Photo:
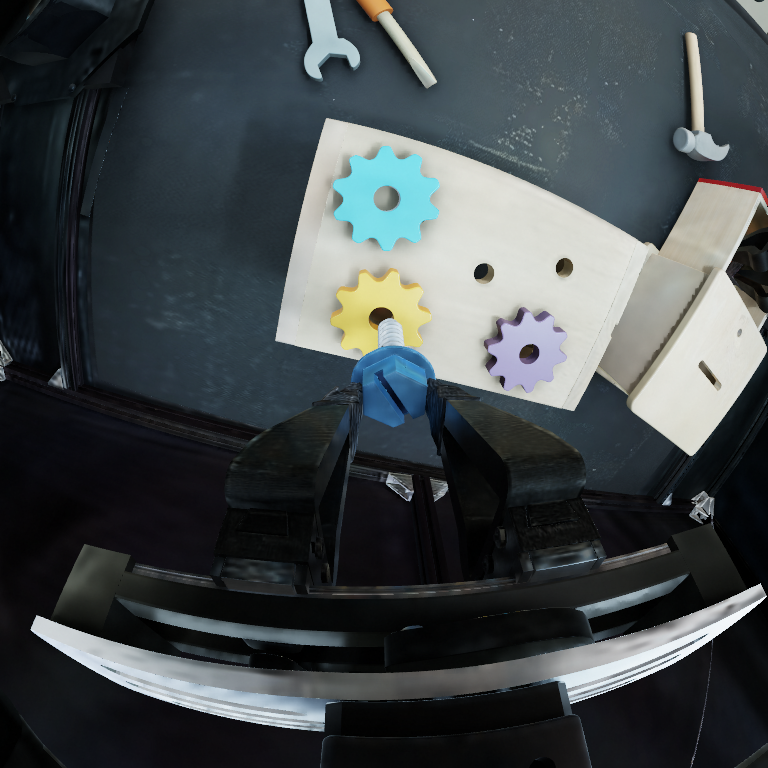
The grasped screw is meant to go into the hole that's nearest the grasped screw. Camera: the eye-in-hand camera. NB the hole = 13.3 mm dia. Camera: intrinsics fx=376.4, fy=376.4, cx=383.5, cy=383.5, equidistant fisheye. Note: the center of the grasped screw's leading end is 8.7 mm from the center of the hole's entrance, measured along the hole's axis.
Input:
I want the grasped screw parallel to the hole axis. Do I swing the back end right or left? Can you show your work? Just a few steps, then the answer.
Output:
Leading end at (388, 327)
50 mm back along its center line: (392, 386)
If it were straight, that would be at (396, 372)
The difference has a component of 5.7 px left
At about 2.55 px/mm, that's 5.7 / 2.55 = 2.2 mm
Its back end leans asin(2.2 / 50) = 3° that way, so its leading end points right
=> Right

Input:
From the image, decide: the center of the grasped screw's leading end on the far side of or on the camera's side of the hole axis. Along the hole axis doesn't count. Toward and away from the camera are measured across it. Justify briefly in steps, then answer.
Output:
Leading end at (388, 327), hole at (381, 319)
Gap along the axis ≈ 8.7 mm
Pushed straight in, it lands at (387, 322)
Its miss has a component of 3.7 px away from the camera
Scale that way ≈ 1.78 px/mm
Offset = 3.7 / 1.78 = 2.1 mm
=> Far side

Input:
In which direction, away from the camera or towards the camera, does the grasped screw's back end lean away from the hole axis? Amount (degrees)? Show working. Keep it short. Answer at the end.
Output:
If it were straight, the grasped screw would be seen about 21° from end-on
It's seen about 28° from end-on
Its back end leans 28 - 21 = 7° away from the camera, so its leading end points towards the camera
=> Away, 7 degrees
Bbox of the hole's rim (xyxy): [368, 307, 393, 331]
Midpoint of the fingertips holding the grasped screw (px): (394, 387)
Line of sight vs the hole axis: 19 degrees
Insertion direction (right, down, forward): [-0.05, -0.48, 0.87]
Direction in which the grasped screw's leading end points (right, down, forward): [-0.02, -0.59, 0.81]
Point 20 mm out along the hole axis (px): (382, 332)
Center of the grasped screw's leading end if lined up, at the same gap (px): (382, 324)
